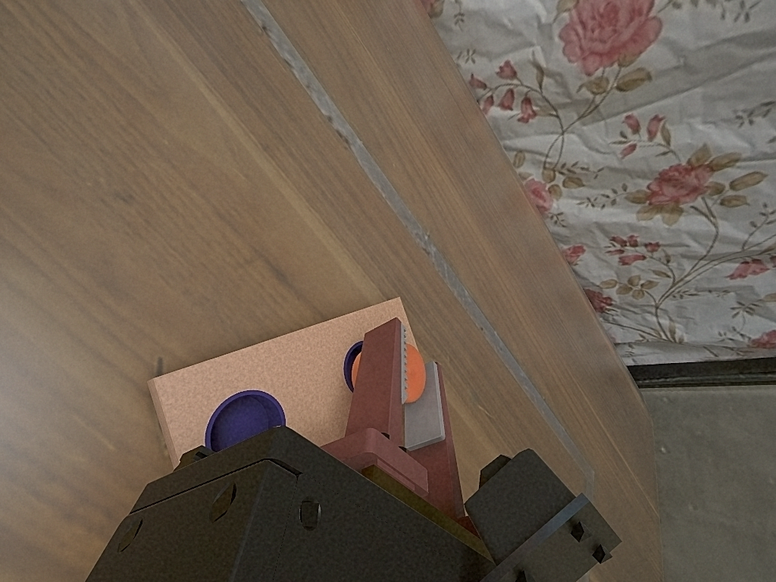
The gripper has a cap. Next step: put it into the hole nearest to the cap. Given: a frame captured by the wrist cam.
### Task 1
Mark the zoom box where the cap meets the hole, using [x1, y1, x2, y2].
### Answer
[290, 310, 430, 450]
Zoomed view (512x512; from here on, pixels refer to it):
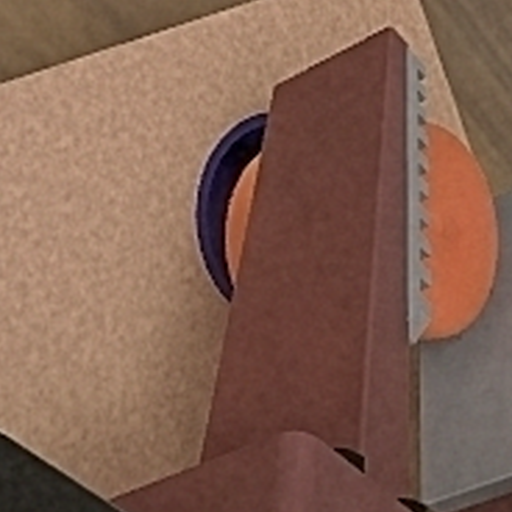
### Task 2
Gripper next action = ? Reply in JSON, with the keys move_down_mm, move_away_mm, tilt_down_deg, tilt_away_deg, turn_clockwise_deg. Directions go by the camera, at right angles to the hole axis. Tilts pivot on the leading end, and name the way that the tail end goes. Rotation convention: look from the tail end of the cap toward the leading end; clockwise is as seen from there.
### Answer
{"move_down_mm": -3.8, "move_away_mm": 6.8, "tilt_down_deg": 0, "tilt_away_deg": -9, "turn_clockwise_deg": 0}
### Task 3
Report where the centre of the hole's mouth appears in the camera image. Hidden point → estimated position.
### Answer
(284, 216)
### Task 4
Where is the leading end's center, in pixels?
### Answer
(297, 242)
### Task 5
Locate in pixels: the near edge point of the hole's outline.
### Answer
(206, 225)
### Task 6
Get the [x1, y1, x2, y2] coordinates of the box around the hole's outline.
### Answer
[207, 123, 355, 313]
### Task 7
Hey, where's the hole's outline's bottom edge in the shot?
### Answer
(294, 313)
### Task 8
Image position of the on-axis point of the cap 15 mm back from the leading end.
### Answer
(381, 232)
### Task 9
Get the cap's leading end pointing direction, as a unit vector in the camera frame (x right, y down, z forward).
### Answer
[-0.76, 0.25, 0.60]
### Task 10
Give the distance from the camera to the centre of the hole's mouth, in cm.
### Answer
18.2 cm
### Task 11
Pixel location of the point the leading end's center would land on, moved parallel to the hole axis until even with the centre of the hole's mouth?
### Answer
(250, 247)
